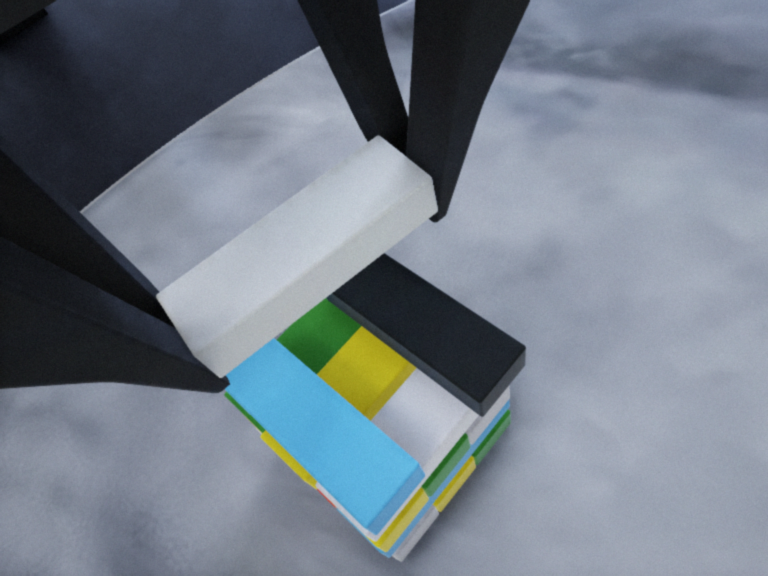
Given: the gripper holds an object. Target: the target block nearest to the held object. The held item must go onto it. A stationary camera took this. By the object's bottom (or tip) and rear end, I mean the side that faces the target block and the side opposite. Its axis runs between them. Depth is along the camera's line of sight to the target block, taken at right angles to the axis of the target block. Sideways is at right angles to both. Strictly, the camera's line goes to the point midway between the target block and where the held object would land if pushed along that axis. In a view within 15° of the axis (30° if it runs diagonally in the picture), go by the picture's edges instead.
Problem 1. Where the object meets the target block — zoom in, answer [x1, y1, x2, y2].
[90, 120, 490, 520]
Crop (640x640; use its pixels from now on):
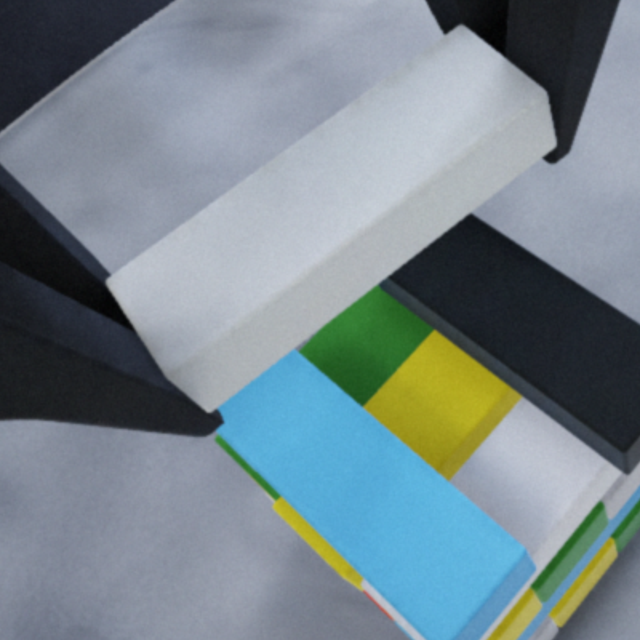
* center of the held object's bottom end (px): x=354, y=234
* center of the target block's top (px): x=432, y=398
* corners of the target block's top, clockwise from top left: x=432, y=327, x=511, y=387, x=431, y=477, x=354, y=409
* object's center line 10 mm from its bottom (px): x=327, y=185
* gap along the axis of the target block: 38 mm
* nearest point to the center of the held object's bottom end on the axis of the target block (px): x=355, y=272
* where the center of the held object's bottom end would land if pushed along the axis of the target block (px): x=429, y=366
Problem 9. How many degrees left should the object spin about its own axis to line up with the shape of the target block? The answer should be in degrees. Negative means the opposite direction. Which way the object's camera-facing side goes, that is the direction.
-9
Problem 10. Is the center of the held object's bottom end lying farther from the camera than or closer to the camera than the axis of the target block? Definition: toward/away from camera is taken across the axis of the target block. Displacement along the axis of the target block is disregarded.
farther
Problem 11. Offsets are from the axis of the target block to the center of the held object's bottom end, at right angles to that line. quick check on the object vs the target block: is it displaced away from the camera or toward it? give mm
away from the camera, 5 mm
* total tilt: 0°
